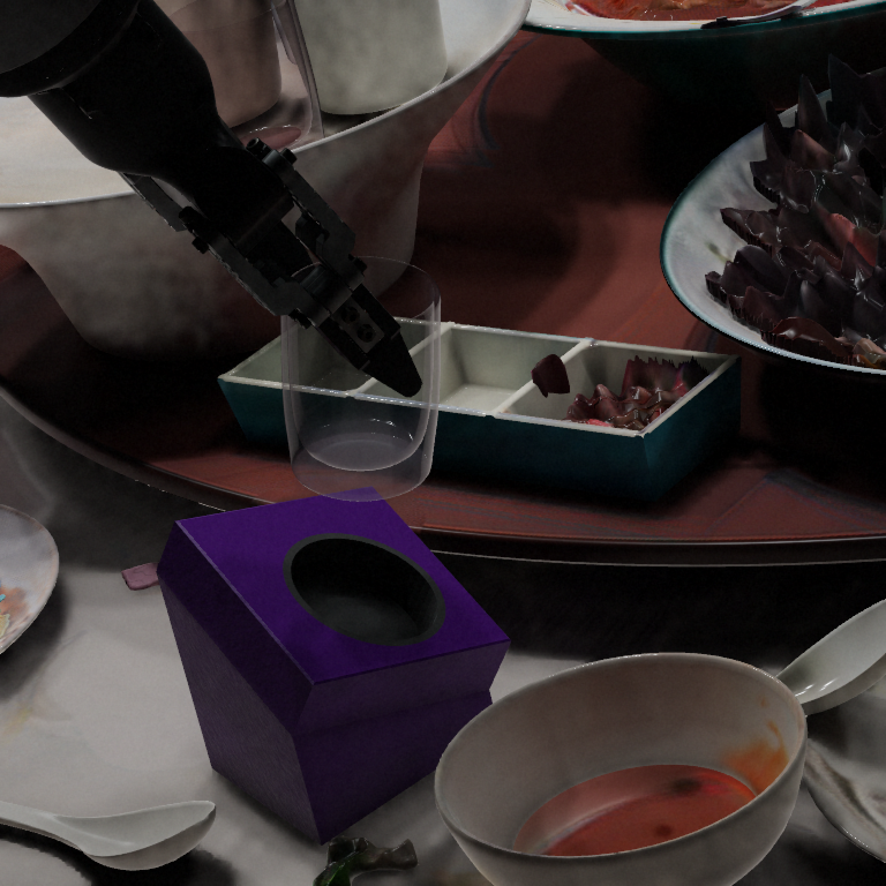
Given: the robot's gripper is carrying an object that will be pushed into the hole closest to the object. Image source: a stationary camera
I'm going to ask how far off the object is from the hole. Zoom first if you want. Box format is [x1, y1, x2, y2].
[100, 330, 510, 740]
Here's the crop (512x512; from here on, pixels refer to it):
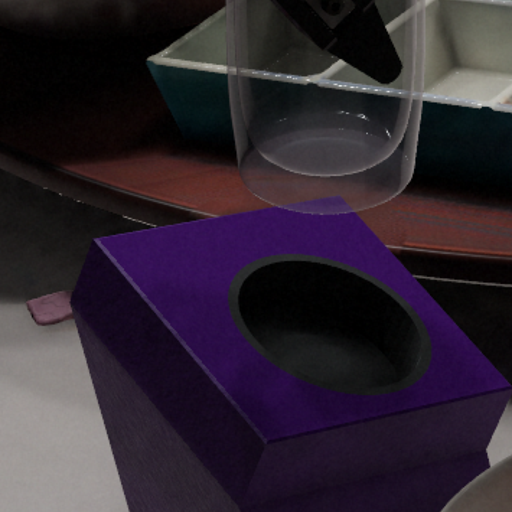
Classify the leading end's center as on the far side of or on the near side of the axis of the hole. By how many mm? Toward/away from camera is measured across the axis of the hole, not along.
far side, 13.3 mm
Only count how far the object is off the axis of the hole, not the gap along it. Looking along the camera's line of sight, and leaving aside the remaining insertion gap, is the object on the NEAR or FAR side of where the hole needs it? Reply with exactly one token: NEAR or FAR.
FAR
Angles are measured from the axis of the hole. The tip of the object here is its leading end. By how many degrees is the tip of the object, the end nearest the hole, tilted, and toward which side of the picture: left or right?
19.2° to the right
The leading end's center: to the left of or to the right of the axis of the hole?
left
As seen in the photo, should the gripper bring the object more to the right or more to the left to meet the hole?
It should bring it more to the right.
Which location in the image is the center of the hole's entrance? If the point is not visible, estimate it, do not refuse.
(330, 323)
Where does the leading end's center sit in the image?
(326, 170)
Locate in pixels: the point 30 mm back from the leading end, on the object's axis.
(325, 77)
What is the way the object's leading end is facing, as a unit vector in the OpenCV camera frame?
[-0.01, 0.86, 0.50]
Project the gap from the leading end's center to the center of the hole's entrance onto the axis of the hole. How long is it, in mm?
38.3 mm
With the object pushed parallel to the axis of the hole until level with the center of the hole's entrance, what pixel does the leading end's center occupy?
(284, 275)
